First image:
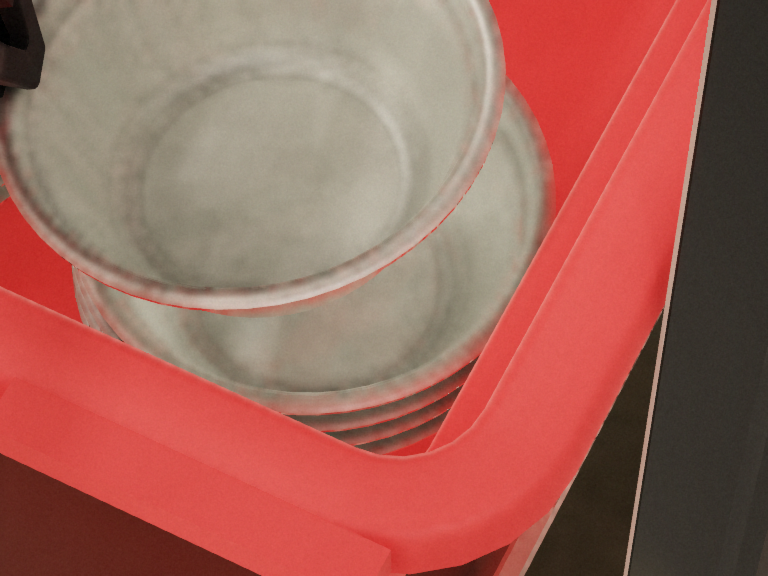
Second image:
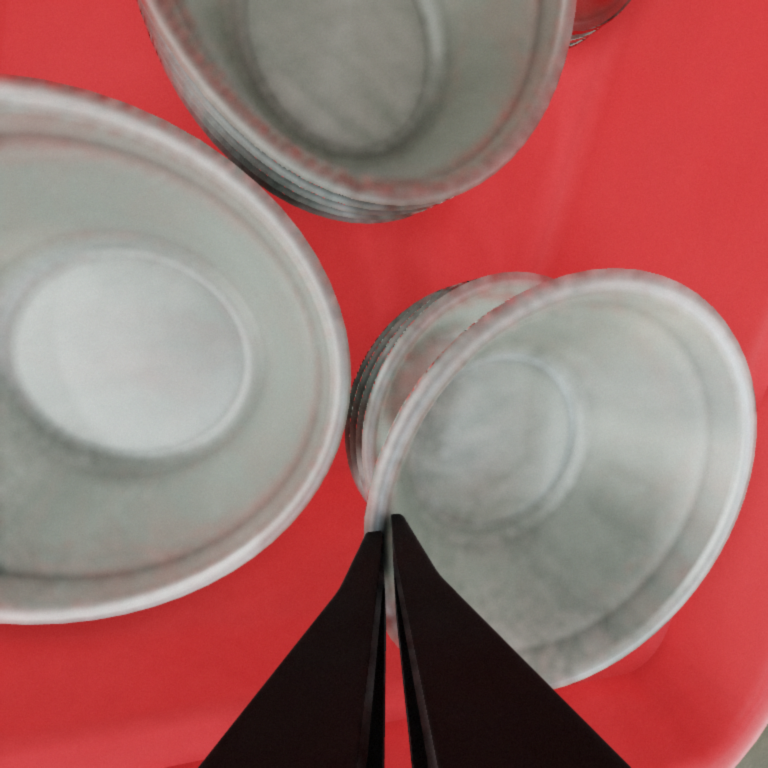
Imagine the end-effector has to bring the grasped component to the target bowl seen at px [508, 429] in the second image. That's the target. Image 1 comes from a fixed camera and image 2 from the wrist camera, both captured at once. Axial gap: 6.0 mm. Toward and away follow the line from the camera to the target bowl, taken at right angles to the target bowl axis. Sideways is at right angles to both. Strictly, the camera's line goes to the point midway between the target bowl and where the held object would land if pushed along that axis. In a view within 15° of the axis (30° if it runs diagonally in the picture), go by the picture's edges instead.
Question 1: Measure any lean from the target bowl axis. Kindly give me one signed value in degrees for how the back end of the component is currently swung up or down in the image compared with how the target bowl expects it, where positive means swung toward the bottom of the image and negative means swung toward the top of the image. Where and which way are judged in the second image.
+2.1°

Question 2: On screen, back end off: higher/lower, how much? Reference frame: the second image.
Lower, 2.1°

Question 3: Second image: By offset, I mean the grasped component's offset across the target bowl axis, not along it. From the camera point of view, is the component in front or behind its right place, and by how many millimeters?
In front, 8 mm

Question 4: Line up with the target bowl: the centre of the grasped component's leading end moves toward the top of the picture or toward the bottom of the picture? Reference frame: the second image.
up

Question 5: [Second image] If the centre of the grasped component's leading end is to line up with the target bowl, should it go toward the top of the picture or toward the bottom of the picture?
up

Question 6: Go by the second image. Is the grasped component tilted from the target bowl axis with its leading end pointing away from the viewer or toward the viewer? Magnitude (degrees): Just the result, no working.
away, 4.6 degrees

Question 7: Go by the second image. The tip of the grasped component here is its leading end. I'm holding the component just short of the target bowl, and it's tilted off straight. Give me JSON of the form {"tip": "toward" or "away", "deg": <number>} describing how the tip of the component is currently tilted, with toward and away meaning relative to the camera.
{"tip": "away", "deg": 4.6}
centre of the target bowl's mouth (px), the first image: [311, 192]
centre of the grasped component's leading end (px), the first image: [270, 186]
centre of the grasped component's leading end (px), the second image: [495, 444]
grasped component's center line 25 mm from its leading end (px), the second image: [529, 467]
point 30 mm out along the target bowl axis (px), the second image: [555, 453]
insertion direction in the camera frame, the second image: [-0.35, -0.22, 0.91]
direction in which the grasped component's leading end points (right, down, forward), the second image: [-0.26, -0.22, 0.94]
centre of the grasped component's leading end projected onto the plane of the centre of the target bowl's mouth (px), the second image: [487, 439]
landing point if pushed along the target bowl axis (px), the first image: [271, 196]
